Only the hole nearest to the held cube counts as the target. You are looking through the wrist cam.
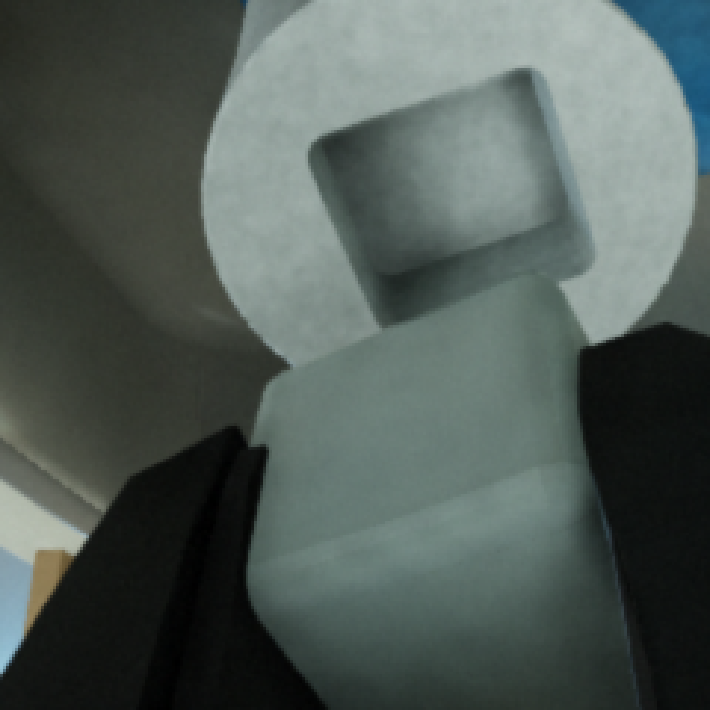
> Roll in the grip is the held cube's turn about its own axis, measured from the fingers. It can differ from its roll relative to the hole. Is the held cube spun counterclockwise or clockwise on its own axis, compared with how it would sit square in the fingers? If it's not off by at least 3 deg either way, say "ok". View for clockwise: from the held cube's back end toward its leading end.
counterclockwise
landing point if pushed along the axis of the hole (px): (424,228)
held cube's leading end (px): (467,428)

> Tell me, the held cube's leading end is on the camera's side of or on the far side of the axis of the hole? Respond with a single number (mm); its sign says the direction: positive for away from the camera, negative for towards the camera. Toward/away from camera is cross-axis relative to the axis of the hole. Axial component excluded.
1.3
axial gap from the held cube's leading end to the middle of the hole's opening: 35.3 mm
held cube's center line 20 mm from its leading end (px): (472,621)

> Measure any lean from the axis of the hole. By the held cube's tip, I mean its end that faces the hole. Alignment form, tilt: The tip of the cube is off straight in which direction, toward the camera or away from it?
The tip is off straight by 2° away from the camera.

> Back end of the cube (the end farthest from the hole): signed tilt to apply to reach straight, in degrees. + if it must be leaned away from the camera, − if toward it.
2°

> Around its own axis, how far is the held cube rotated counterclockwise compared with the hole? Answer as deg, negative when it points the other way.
9

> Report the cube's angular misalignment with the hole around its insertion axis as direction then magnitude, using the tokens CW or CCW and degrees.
CCW 9
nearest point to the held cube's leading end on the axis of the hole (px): (514,404)
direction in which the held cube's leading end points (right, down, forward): [-0.01, -0.39, 0.92]
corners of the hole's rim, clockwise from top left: (298,143), (541,59), (601,268), (384,342)
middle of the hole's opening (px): (458,209)
